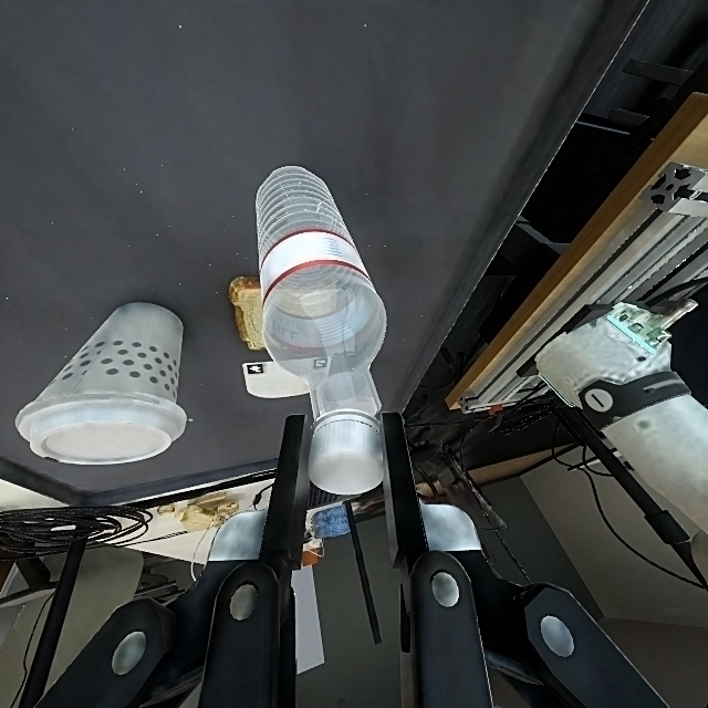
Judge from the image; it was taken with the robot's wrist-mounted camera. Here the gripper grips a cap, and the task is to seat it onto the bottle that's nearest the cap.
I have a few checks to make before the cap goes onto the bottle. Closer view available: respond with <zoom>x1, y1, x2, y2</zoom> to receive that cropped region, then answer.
<zoom>300, 380, 430, 510</zoom>
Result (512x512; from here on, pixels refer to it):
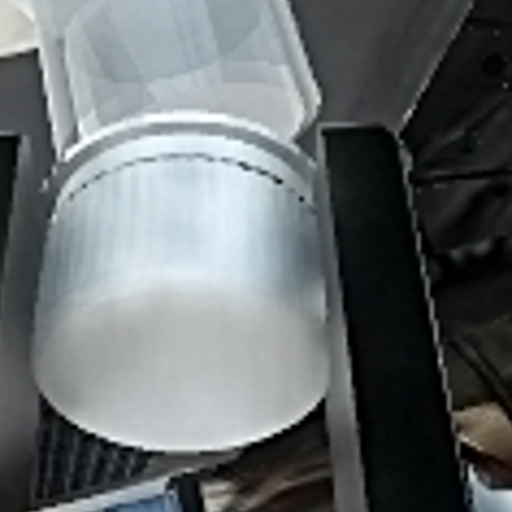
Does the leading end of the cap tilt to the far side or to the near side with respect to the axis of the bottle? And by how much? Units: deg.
far side, 19 degrees
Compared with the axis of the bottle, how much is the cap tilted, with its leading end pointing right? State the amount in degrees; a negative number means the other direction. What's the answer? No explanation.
12
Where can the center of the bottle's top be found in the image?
[198, 142]
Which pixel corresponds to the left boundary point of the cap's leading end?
[45, 227]
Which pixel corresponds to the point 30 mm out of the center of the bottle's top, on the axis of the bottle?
[289, 476]
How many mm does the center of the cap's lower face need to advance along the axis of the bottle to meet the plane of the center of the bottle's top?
6.5 mm
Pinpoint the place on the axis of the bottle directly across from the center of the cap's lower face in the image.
[215, 204]
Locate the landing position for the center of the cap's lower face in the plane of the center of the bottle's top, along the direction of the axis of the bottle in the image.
[170, 148]
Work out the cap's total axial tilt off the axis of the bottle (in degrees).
22 degrees
